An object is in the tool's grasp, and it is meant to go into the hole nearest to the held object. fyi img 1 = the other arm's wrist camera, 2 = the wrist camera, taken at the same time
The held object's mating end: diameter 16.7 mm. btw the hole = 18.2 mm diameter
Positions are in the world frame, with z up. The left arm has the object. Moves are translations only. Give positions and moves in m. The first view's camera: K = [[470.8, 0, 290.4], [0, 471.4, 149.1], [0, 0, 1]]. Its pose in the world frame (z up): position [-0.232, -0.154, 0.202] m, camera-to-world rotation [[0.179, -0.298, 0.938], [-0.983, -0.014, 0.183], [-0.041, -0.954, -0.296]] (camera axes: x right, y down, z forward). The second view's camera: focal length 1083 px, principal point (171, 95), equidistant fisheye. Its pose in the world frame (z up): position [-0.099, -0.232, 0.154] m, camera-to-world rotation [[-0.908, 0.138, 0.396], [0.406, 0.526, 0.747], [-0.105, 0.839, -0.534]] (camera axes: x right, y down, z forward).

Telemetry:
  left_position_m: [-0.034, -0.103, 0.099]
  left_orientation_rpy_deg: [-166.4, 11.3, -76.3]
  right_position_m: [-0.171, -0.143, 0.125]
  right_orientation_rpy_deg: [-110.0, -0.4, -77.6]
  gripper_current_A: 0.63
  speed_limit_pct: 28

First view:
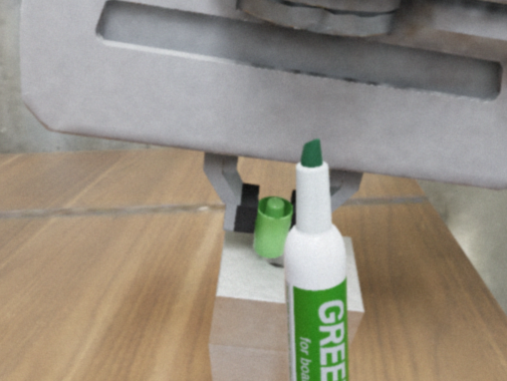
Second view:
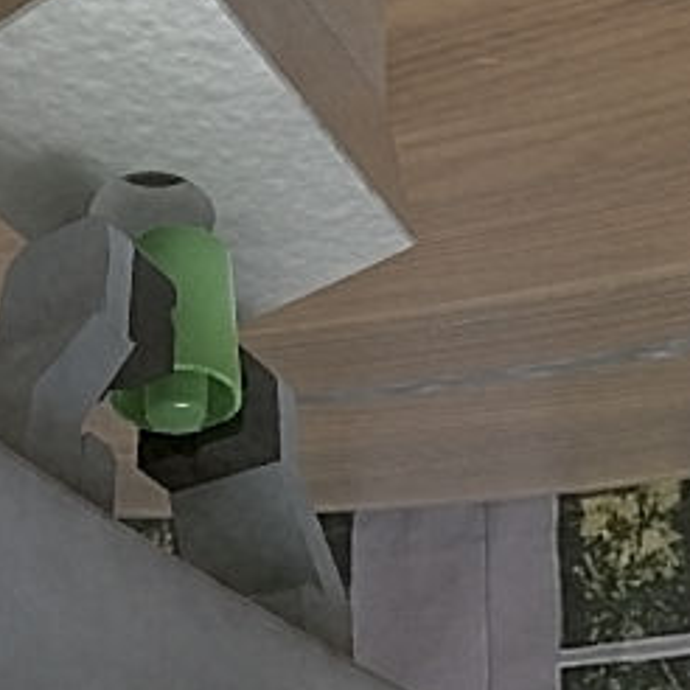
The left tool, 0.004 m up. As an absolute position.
[-0.034, -0.103, 0.103]
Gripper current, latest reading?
0.63 A
